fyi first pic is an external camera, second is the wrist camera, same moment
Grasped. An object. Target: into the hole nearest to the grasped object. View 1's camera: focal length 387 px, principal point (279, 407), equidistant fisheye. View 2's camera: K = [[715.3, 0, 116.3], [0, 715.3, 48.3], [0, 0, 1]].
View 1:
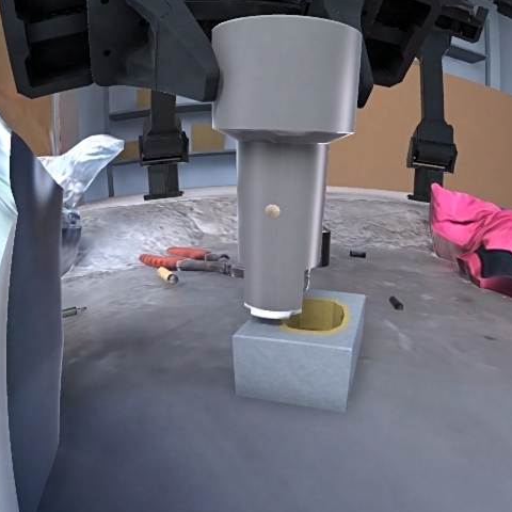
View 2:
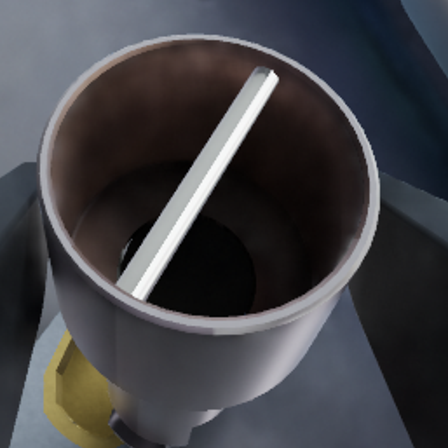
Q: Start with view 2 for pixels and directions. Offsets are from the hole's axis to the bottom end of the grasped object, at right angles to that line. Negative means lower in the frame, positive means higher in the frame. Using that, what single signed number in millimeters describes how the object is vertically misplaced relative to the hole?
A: -5.4 mm
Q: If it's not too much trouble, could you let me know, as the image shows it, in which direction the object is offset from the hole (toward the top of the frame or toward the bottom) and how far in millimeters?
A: Toward the bottom of the frame, 5.4 mm
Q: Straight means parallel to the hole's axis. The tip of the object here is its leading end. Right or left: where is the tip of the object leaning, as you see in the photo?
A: left
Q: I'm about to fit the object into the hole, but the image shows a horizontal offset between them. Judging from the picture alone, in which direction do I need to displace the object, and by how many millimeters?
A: Left, 12.0 mm.
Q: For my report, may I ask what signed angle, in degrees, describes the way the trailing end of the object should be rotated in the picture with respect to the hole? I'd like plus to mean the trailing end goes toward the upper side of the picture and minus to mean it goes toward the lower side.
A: -10°
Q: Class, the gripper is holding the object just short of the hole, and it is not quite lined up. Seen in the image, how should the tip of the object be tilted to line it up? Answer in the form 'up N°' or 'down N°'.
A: up 10°
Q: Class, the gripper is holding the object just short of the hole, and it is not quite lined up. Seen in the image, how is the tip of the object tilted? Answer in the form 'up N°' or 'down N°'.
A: down 10°
